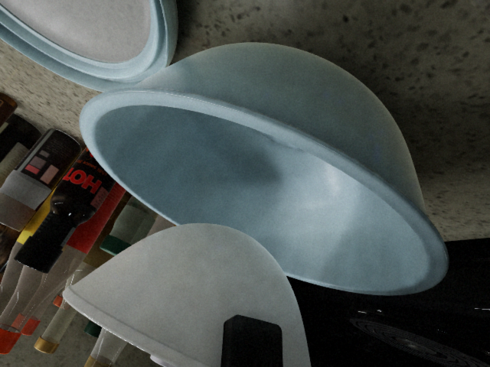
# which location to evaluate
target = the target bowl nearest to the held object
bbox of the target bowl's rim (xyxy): [94, 106, 423, 287]
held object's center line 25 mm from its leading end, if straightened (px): x=219, y=278
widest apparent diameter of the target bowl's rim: 357 px
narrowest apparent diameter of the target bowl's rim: 121 px
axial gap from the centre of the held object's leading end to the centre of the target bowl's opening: 5.8 mm
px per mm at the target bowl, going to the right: 1.9
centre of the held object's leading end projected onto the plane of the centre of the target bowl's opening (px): x=241, y=227
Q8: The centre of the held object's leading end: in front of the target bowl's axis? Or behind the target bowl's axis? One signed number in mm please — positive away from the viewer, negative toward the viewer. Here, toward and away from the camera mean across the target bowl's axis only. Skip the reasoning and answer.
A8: 14.7
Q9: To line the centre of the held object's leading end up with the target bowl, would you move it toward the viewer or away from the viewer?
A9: toward
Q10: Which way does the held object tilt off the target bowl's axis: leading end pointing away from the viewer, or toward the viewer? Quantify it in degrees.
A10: away, 0.2°
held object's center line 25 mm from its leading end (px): x=219, y=277
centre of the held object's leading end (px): x=237, y=236
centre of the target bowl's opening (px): x=244, y=220
